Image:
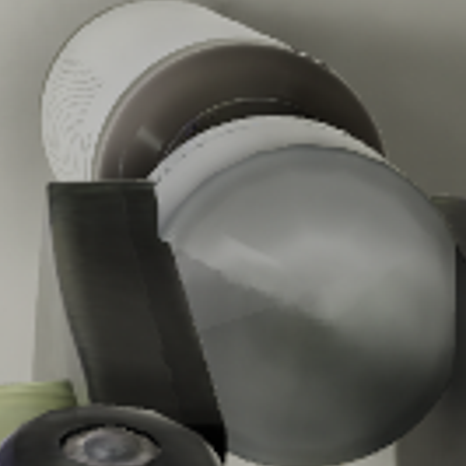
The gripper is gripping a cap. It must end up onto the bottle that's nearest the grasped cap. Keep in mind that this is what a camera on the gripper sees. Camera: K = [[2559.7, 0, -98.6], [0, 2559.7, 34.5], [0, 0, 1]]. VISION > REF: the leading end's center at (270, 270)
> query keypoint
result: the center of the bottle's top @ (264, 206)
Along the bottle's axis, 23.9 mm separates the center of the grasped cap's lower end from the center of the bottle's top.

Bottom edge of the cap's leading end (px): (267, 424)
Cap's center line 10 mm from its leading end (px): (297, 300)
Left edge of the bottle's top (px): (160, 207)
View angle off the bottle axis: 13 degrees
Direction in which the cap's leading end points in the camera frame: [-0.04, -0.10, 0.99]
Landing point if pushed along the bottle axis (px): (217, 219)
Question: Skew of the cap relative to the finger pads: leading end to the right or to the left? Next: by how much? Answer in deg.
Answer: 0 degrees
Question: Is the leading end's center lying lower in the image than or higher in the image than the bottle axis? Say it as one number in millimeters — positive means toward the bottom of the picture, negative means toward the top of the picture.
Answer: 1.0
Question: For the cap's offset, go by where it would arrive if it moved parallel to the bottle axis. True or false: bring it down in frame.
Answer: False
